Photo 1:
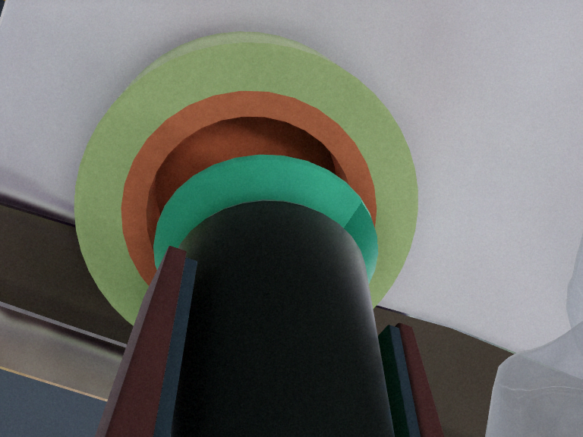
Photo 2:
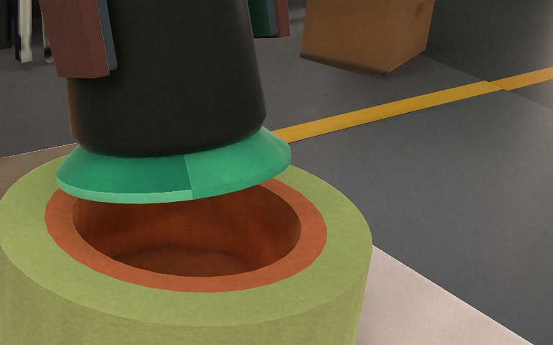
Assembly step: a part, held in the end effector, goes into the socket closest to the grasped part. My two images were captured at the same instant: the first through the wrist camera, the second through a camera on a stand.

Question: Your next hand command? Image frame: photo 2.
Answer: Swing the part's tail end 10.2° right and 9.6° to the near side, pivoting on its leading end. Move the part 5.2 mm right and 1.2 mm to the far side. Then slide it straight in.
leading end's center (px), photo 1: (266, 252)
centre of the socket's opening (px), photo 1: (252, 220)
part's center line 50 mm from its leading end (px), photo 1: (269, 379)
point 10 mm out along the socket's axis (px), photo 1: (253, 232)
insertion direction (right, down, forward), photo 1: [-0.12, -0.37, 0.92]
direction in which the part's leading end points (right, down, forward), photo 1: [-0.05, -0.57, 0.82]
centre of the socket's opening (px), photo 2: (188, 216)
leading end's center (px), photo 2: (175, 166)
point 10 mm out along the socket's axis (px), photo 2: (190, 188)
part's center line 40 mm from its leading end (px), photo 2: (161, 35)
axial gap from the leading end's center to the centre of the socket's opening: 17.5 mm
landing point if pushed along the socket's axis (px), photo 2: (171, 217)
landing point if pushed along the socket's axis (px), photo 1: (262, 231)
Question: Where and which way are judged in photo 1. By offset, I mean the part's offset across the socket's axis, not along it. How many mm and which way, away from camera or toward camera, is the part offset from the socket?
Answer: 4.6 mm away from the camera.
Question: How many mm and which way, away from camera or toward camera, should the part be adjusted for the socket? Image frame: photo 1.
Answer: 4.6 mm toward the camera.
